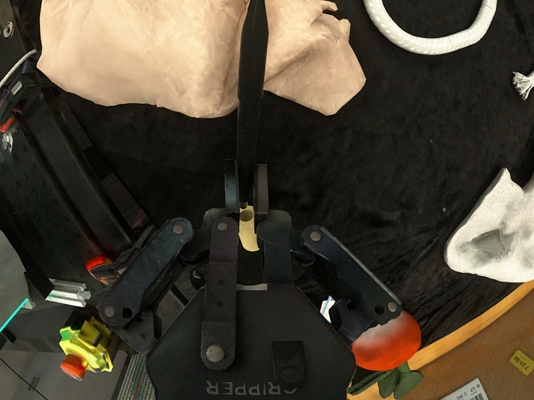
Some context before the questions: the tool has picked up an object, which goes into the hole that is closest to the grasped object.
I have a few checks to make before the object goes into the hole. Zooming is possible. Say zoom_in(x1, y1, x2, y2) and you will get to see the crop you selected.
zoom_in(200, 140, 300, 240)
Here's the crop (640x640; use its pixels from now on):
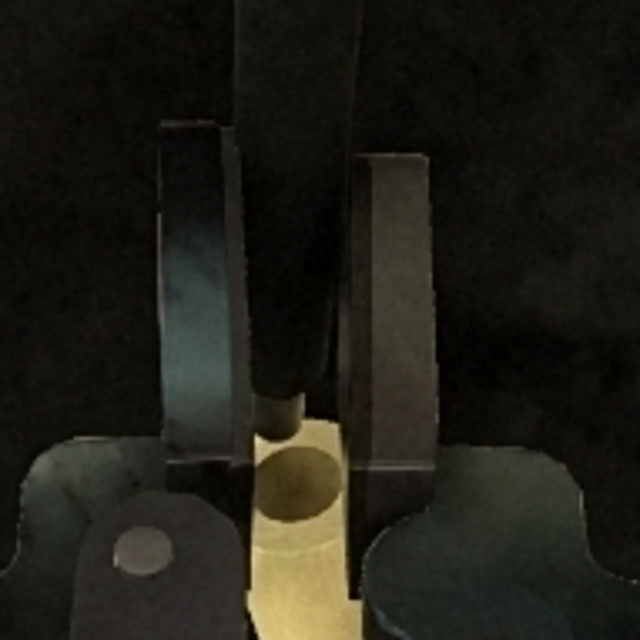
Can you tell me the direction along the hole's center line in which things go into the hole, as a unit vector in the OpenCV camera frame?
[0.12, 0.67, 0.73]
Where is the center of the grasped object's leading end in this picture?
(275, 418)
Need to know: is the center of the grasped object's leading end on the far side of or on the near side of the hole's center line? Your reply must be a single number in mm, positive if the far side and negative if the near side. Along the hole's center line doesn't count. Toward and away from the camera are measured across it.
-0.6
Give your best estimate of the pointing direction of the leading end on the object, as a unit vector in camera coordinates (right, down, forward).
[-0.10, 0.51, 0.85]
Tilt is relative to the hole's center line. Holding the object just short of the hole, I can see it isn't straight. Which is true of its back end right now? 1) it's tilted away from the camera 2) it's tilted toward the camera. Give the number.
2
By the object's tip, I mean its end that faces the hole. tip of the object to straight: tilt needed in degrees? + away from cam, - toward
-14°
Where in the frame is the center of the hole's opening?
(295, 483)
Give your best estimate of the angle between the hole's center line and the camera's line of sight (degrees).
40°
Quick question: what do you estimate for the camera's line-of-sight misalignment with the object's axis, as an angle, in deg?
30°
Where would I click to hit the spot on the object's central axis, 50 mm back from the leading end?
(291, 130)
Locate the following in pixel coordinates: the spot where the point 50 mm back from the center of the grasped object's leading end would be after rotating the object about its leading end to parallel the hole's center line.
(173, 56)
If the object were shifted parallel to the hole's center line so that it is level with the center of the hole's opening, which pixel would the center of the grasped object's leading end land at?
(295, 487)
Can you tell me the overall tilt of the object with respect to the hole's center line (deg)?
17°
